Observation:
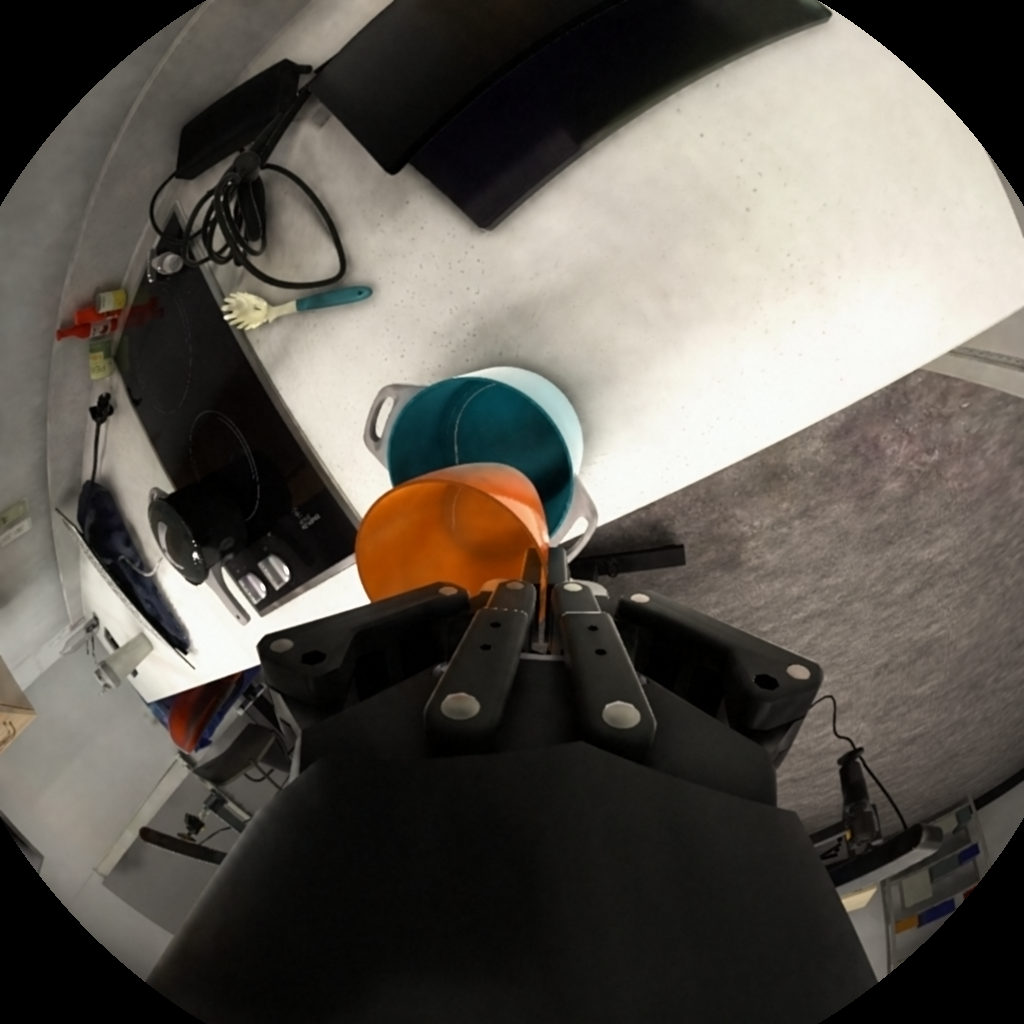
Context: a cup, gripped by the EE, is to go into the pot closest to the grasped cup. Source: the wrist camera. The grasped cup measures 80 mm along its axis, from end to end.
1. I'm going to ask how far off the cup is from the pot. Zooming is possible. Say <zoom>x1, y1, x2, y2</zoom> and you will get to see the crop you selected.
<zoom>360, 350, 760, 750</zoom>
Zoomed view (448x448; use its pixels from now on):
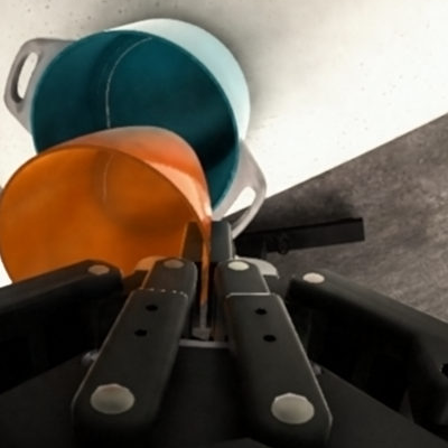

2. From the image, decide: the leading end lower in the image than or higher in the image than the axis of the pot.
Lower

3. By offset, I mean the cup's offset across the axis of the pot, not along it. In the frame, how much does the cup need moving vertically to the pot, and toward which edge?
11.5 mm, toward the top edge

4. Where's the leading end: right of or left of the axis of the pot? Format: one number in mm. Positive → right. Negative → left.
16.5

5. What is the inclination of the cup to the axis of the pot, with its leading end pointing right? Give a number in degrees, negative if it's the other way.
-3

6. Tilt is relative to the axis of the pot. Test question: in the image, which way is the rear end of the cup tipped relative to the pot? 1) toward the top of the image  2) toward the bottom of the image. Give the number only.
1
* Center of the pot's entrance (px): (126, 141)
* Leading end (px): (152, 175)
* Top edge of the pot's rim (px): (123, 32)
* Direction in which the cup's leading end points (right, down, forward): [0.21, -0.35, 0.91]
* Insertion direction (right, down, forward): [0.26, -0.43, 0.86]
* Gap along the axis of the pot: 11.0 mm
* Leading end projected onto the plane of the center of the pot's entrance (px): (158, 166)
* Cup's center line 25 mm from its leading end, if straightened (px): (135, 199)
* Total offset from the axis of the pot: 20.2 mm
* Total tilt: 6°
